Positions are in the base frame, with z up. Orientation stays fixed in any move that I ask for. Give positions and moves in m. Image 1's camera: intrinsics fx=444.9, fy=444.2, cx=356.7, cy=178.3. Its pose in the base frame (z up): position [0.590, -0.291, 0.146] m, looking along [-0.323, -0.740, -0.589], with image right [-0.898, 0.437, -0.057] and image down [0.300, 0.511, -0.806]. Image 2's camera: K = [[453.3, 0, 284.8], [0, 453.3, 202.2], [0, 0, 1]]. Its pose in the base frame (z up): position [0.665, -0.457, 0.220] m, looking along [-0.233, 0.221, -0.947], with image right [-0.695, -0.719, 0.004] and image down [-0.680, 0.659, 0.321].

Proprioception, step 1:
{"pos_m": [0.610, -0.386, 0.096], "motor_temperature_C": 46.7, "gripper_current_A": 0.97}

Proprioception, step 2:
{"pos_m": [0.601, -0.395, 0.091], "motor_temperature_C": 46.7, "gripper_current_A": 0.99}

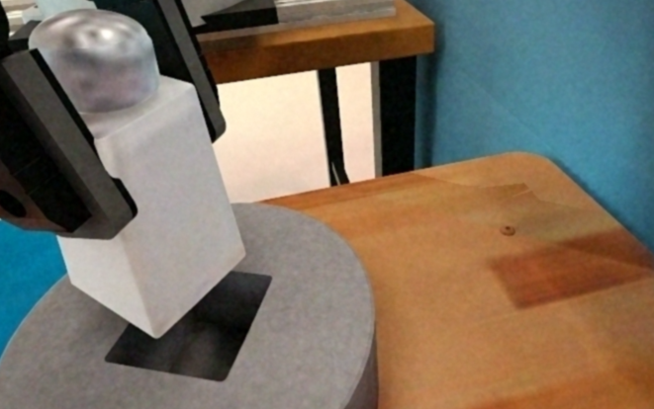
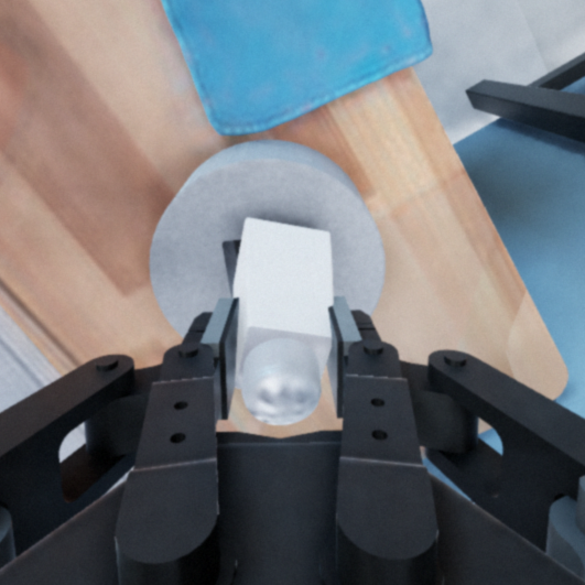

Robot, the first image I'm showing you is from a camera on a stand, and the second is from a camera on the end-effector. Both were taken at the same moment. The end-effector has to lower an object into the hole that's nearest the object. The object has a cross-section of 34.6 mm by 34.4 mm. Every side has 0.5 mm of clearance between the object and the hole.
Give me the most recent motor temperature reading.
46.7 C
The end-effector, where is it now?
[0.601, -0.395, 0.091]
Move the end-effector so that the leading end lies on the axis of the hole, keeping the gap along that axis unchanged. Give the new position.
[0.597, -0.383, 0.091]
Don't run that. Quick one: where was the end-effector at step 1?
[0.610, -0.386, 0.096]
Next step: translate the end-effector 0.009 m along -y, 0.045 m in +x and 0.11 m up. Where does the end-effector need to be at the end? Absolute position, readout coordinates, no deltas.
[0.646, -0.404, 0.201]
